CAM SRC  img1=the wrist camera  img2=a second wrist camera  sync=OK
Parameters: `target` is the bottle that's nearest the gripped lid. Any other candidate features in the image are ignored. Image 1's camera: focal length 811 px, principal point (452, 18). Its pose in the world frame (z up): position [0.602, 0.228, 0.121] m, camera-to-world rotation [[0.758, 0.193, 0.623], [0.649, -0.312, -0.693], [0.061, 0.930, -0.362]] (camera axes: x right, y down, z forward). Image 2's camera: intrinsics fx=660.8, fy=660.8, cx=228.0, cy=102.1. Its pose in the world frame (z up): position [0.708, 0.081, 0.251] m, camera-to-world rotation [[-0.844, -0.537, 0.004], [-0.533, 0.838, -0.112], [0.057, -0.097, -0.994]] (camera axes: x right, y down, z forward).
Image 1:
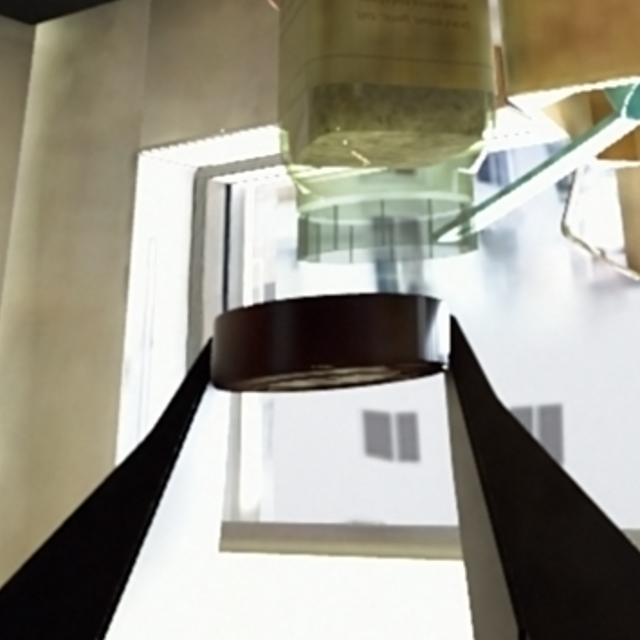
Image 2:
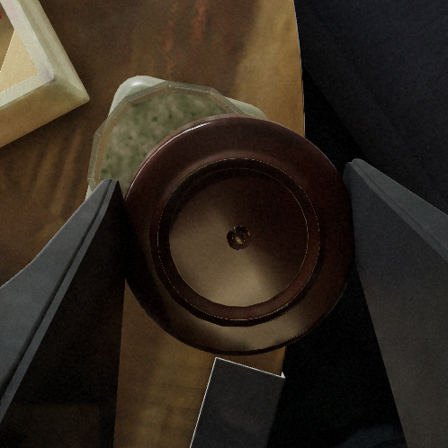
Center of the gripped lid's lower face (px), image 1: (333, 313)
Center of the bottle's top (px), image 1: (388, 255)
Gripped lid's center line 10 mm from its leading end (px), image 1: (333, 369)
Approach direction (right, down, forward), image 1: [-0.06, -0.93, 0.36]
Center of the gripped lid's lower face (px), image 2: (234, 224)
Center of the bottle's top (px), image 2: (176, 168)
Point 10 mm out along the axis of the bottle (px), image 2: (175, 168)
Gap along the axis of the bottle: 12 mm
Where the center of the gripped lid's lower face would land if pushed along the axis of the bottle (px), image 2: (230, 220)
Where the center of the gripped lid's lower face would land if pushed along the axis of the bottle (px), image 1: (332, 252)
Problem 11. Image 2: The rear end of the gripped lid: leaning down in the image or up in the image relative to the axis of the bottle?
Down
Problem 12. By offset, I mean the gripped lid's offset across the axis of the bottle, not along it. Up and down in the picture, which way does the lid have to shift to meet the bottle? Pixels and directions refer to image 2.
Up
